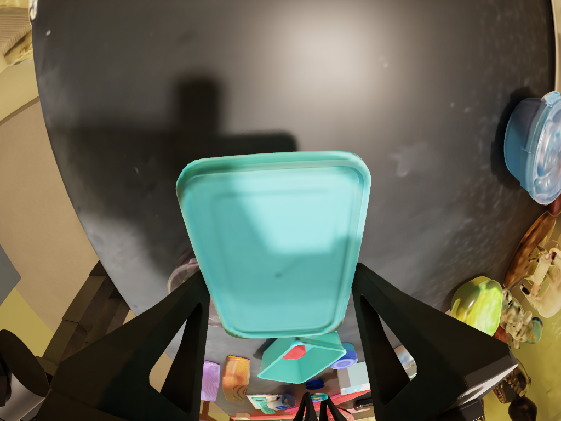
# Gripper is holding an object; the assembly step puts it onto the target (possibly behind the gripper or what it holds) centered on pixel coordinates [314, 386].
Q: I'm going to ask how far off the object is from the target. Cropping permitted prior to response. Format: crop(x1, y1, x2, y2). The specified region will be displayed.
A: crop(270, 321, 370, 421)
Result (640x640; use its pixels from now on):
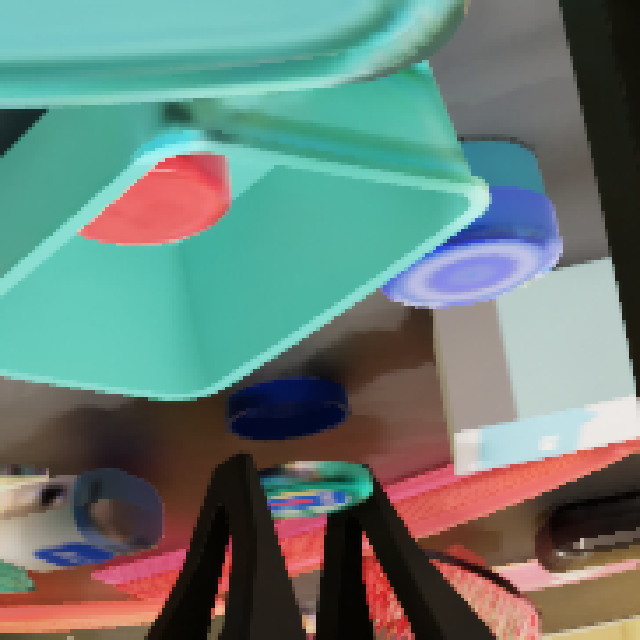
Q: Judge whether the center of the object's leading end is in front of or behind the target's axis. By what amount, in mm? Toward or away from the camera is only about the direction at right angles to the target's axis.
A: Hard to tell from this view: somewhere between 14.0 mm in front and 0.0 mm. I'd look again from closer, or from another side.
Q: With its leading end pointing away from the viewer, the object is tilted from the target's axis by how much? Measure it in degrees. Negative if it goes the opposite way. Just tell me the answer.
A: 0
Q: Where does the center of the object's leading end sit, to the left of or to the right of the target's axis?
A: right
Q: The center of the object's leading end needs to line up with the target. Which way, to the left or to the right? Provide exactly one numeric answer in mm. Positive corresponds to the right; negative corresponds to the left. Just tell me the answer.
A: -2.2
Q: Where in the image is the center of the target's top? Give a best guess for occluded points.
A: [287, 421]
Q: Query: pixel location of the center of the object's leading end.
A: [302, 481]
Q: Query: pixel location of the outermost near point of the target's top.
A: [285, 401]
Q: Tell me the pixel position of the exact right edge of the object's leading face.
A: [370, 473]
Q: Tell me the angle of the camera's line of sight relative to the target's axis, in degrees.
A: 71 degrees
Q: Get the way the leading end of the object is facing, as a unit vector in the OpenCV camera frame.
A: [0.01, -0.50, 0.87]
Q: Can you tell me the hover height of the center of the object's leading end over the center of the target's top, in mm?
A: 20.2 mm
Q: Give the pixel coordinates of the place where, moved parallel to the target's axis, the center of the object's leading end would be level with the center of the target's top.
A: [295, 416]
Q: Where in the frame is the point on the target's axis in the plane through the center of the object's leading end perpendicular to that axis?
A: [294, 485]
